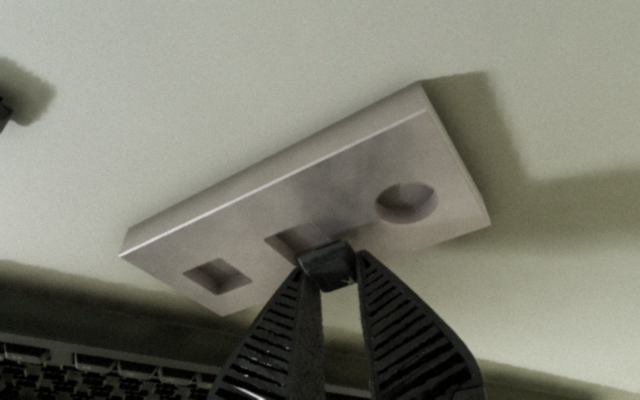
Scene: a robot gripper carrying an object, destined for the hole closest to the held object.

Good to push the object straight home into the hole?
Not yet. Swing the object's rear end 8° away from the camera, pivoting on its leading end. Roll it 4° counterclockwise, as seen from its rear end. Move the object 10.8 mm left. Then push it straight in.
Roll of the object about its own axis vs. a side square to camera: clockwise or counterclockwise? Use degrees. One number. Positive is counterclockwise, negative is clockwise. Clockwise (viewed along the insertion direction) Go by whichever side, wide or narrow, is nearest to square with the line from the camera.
27
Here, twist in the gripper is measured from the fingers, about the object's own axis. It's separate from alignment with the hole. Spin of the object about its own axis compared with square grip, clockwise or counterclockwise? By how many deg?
counterclockwise, 9°
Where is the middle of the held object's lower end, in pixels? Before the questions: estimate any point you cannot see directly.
[333, 253]
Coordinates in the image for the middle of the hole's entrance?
[302, 244]
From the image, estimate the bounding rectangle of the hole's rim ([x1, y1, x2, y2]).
[262, 219, 341, 266]
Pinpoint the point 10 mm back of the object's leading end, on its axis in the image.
[333, 276]
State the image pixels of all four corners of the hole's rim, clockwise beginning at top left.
[262, 239], [310, 219], [341, 249], [295, 266]
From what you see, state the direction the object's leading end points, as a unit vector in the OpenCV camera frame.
[0.01, -0.64, 0.77]
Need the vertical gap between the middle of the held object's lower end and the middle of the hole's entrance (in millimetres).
3.1 mm
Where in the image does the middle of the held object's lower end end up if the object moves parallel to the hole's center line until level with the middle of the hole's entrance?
[333, 246]
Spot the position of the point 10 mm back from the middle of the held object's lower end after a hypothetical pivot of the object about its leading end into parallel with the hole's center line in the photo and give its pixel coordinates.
[334, 278]
